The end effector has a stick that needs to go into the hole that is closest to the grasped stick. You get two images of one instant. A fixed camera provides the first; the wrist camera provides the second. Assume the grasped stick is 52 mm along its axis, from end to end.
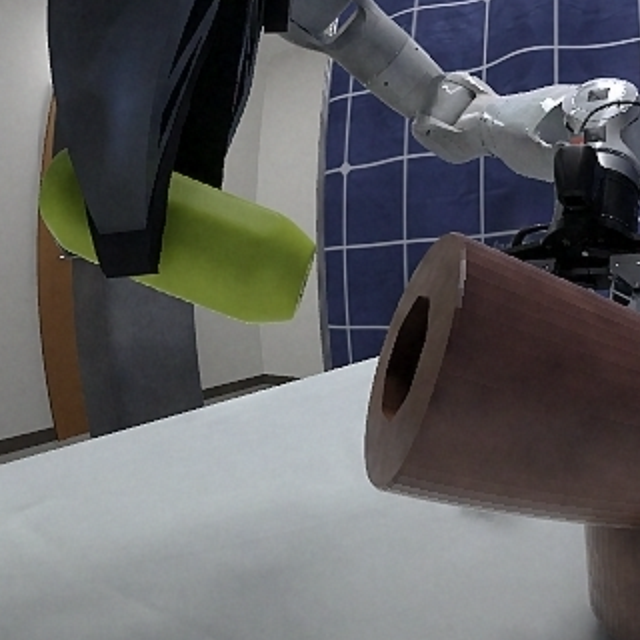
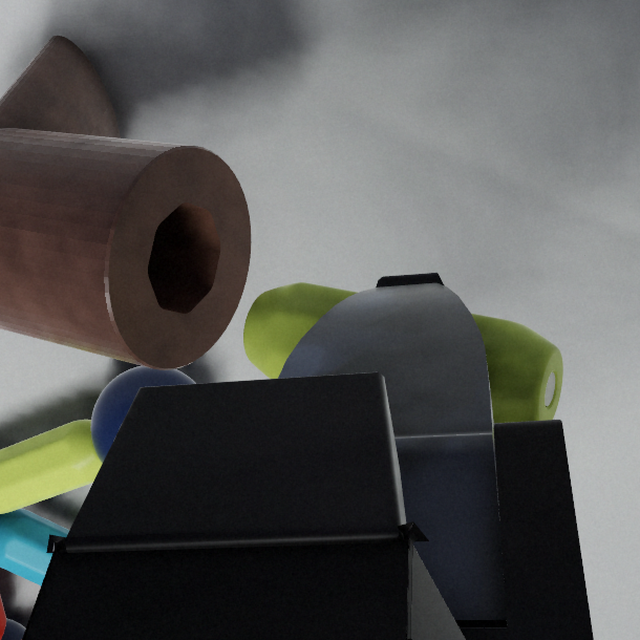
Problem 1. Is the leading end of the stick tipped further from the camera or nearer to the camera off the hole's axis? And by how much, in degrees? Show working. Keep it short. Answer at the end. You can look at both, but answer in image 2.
If it were straight, the stick would be seen about 56° from end-on
It's seen about 60° from end-on
Its back end leans 60 - 56 = 4° further from the camera, so its leading end points nearer to the camera
So: 4° nearer
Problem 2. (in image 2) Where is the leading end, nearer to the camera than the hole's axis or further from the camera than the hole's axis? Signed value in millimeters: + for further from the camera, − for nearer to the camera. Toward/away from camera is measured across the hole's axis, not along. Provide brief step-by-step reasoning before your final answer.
Image 2: leading end at (261, 327), hole at (185, 258)
Image 1: leading end at (305, 283), hole at (403, 356)
Let g be the gap along the axis, d the offset away from image 2's camera, and s the offset downward in image 2
s ≈ 9.6 mm
In image 2 it looks 15.5 mm out along the axis: 0.78 g + 0.62 d - 0.02 s = 15.5
In image 1 it looks -5.8 mm across the axis (down is positive): 0.68 d - 0.74 s = -5.8
Solving: g = 18.6 mm, d = 1.9 mm
So: 1.9
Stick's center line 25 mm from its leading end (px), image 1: (174, 234)
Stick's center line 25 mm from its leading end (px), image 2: (389, 354)
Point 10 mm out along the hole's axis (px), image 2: (228, 266)
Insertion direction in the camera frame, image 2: [-0.81, -0.11, 0.58]
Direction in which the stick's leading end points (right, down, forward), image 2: [-0.84, -0.12, 0.53]
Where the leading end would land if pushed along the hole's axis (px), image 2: (181, 310)
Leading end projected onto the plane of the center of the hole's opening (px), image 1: (404, 321)
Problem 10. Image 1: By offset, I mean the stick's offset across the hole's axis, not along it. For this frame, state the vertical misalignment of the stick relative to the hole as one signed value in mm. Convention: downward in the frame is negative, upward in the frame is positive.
+5.5 mm
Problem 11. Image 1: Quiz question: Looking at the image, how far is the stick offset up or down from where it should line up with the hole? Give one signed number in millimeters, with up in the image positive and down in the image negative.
+5.5 mm
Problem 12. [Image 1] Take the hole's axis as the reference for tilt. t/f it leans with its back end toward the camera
false
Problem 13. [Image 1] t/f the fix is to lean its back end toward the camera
true
